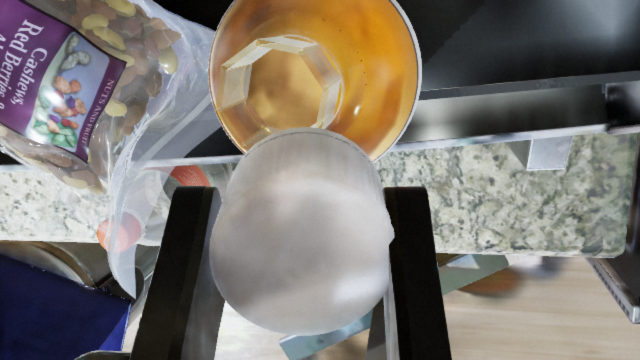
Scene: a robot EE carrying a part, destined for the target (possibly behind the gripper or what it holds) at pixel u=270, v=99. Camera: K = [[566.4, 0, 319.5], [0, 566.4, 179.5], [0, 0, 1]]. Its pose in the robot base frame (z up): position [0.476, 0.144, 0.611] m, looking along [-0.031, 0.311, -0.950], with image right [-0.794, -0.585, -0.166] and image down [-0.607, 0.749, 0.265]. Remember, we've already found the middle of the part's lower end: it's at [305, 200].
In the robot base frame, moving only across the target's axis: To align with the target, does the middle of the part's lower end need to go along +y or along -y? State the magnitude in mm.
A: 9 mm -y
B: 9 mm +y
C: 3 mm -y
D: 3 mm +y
A

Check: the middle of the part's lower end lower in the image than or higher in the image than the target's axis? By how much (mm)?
Lower, 18 mm

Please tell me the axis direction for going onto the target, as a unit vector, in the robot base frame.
[0.00, 0.00, -1.00]

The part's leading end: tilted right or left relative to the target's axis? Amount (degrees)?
Left, 8.6 deg

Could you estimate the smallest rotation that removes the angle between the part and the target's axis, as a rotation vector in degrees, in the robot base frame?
[0, 11, 0]

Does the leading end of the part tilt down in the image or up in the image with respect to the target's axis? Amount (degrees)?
Up, 6.4 deg

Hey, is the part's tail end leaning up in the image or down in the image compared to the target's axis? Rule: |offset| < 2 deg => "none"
Down

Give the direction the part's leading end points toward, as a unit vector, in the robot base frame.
[0.19, 0.00, -0.98]

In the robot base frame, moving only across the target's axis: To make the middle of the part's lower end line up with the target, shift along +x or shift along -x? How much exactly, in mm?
+x, 19 mm

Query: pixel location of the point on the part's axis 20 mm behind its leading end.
[300, 250]

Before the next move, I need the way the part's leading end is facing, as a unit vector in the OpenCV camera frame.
[0.02, -0.37, 0.93]

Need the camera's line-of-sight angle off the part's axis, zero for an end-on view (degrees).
24.2 deg

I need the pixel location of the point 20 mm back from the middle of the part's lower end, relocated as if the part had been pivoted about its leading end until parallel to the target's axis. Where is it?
[281, 237]

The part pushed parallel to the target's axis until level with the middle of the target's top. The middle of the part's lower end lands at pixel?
[316, 182]

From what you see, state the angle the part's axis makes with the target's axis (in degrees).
10.7 deg
